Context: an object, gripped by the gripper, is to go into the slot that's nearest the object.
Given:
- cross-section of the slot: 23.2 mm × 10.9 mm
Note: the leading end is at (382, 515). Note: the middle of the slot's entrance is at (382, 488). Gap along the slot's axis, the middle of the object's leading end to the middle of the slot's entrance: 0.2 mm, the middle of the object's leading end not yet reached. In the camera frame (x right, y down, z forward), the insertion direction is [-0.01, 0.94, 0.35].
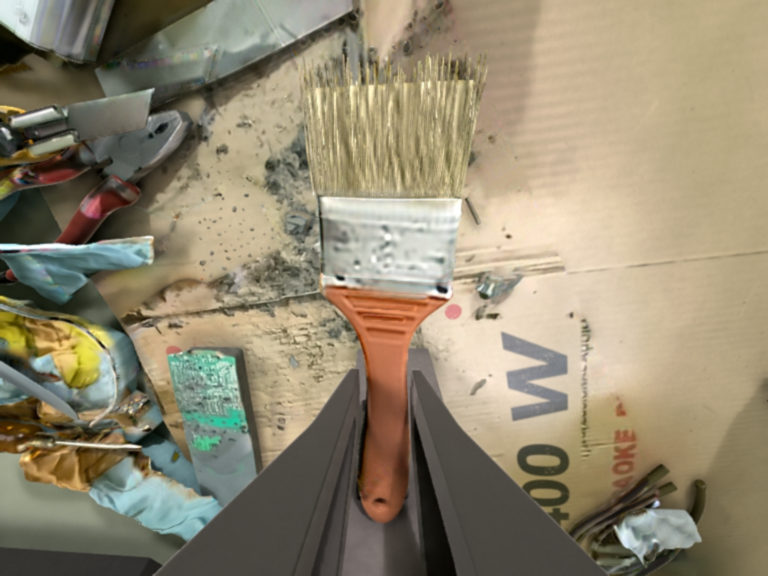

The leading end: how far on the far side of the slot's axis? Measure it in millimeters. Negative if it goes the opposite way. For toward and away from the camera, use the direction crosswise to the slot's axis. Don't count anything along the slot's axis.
-12
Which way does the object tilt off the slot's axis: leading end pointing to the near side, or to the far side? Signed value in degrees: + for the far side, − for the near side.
-1
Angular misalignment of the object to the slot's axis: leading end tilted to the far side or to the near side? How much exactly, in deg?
1 degree to the near side
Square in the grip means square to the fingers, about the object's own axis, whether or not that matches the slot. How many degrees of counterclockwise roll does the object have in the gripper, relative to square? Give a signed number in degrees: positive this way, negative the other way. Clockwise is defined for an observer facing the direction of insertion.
-6
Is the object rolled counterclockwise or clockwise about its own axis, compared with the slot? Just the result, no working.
clockwise
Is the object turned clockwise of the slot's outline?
Yes.
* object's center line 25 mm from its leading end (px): (382, 469)
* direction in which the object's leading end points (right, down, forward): [-0.01, 0.94, 0.33]
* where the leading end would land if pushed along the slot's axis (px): (382, 516)
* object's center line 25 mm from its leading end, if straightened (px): (382, 470)
